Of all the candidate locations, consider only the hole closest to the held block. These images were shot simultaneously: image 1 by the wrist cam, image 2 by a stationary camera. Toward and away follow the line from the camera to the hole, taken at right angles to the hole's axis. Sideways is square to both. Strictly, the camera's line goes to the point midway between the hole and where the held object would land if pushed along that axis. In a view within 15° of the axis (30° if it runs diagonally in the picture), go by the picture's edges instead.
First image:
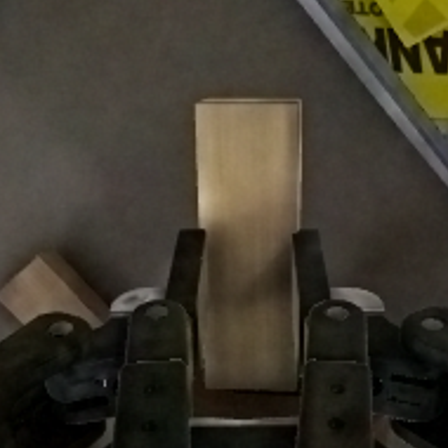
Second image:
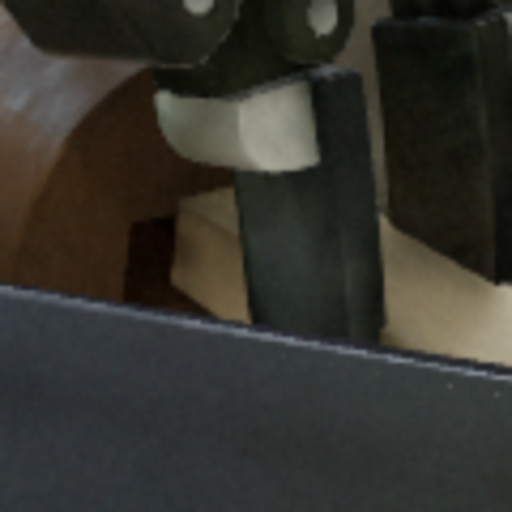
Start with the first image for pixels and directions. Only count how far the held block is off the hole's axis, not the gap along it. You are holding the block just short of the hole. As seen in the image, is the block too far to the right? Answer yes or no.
No
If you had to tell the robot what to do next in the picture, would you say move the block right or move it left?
I'd say move it right.
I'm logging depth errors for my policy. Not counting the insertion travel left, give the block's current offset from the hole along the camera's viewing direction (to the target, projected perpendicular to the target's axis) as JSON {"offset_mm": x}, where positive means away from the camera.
{"offset_mm": -5.2}
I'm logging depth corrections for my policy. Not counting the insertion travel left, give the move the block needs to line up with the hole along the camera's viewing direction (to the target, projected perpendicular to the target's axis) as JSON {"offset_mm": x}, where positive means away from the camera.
{"offset_mm": 5.2}
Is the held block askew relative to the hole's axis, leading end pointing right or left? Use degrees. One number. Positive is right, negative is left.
1
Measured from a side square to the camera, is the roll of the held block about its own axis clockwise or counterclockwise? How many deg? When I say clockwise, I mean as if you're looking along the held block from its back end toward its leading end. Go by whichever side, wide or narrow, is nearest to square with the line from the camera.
6° clockwise
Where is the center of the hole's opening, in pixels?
(273, 382)
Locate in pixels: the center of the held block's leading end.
(253, 379)
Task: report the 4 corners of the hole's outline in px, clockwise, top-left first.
(233, 367), (321, 373), (318, 398), (223, 391)
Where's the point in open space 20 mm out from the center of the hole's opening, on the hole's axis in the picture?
(274, 318)
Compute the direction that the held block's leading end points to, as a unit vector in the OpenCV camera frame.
[0.01, 0.94, 0.33]
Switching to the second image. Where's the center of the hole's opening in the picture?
(193, 256)
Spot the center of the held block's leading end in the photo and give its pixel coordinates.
(235, 225)
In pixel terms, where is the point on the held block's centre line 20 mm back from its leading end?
(318, 277)
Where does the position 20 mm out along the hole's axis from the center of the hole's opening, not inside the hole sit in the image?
(271, 309)
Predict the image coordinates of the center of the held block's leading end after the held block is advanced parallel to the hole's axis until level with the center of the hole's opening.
(222, 217)
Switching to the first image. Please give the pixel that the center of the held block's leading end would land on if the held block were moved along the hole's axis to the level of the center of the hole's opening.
(253, 390)
